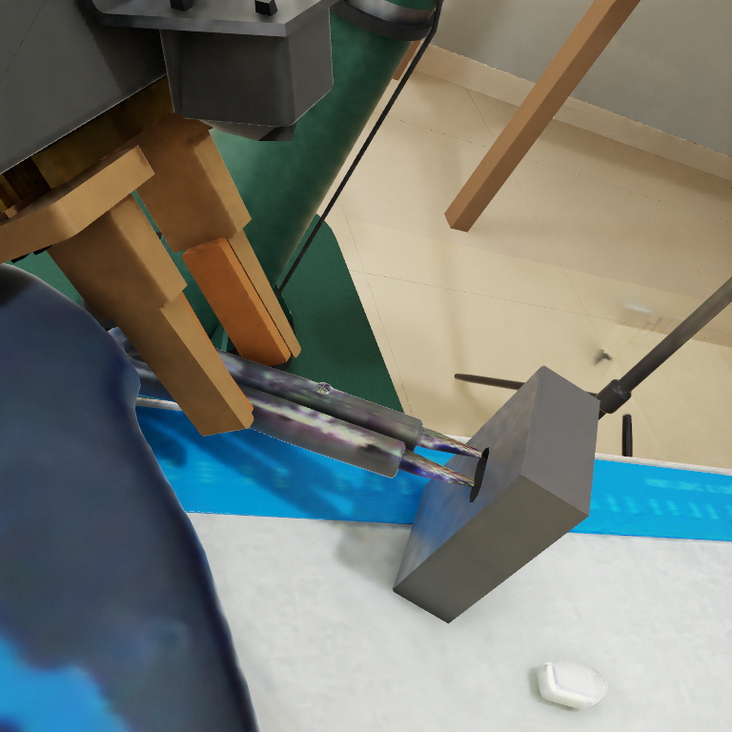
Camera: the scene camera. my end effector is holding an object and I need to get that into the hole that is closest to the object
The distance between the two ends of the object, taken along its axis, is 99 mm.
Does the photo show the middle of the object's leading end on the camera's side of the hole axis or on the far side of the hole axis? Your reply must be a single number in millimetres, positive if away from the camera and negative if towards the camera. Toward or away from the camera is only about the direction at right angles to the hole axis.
0.3
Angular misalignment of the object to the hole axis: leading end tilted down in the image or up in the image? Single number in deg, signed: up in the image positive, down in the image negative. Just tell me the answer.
13
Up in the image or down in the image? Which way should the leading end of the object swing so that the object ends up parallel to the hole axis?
Down
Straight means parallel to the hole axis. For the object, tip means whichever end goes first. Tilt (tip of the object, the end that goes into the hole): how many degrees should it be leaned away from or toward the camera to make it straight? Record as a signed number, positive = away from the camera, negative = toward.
13°
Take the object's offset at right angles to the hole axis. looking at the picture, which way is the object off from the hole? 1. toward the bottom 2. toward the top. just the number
2
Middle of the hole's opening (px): [479, 474]
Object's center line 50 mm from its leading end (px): [284, 402]
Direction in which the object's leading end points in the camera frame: [0.94, 0.32, -0.11]
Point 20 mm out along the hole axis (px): [408, 431]
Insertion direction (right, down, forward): [0.85, 0.52, 0.10]
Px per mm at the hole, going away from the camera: 1.2
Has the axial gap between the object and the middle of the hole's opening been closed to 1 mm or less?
Yes
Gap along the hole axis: 0.8 mm
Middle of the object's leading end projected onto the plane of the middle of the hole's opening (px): [480, 470]
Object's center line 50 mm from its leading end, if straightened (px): [299, 360]
